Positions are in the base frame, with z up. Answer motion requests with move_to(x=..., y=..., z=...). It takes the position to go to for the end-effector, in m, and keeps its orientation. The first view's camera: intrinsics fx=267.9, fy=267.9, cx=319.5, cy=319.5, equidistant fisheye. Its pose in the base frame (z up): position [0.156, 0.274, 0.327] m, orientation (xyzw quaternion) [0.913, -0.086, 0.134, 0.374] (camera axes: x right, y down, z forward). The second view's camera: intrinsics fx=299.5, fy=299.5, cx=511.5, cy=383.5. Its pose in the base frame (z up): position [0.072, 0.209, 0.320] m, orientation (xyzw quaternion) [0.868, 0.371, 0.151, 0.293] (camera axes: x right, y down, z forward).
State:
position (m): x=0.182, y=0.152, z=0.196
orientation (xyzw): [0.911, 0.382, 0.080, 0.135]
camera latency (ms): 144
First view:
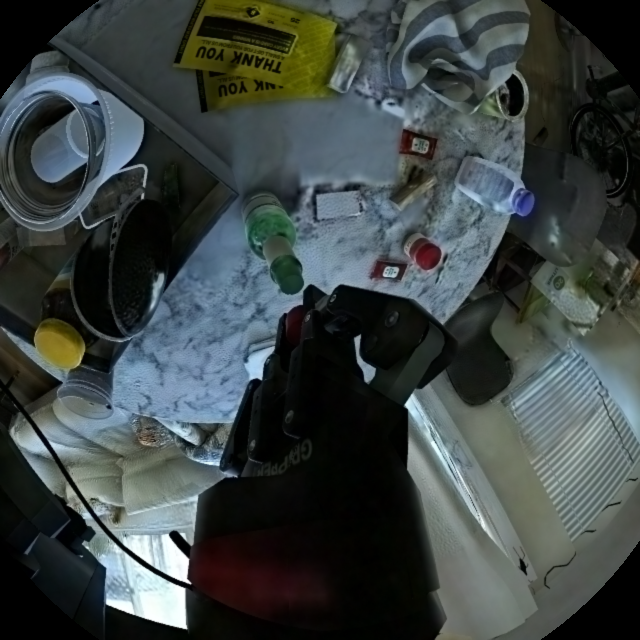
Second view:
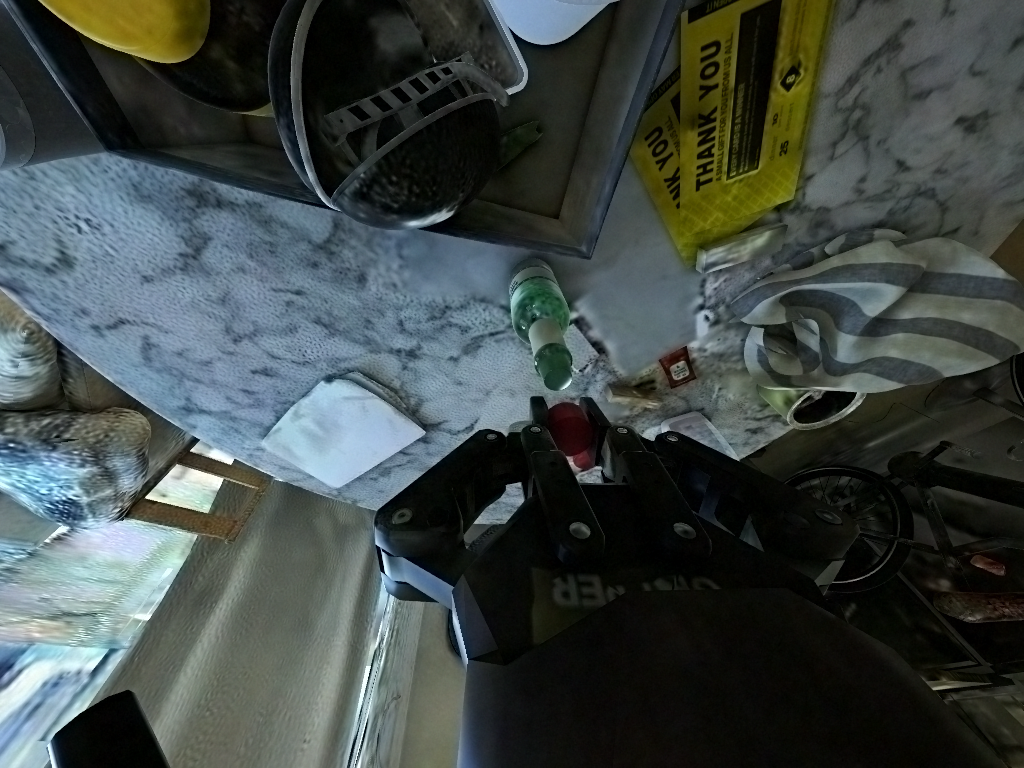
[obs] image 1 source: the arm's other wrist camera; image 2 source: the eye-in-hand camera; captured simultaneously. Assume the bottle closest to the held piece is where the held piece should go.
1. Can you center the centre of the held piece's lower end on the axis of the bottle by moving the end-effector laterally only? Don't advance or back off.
move_to(x=0.183, y=0.154, z=0.196)
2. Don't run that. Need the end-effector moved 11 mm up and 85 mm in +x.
move_to(x=0.267, y=0.152, z=0.207)
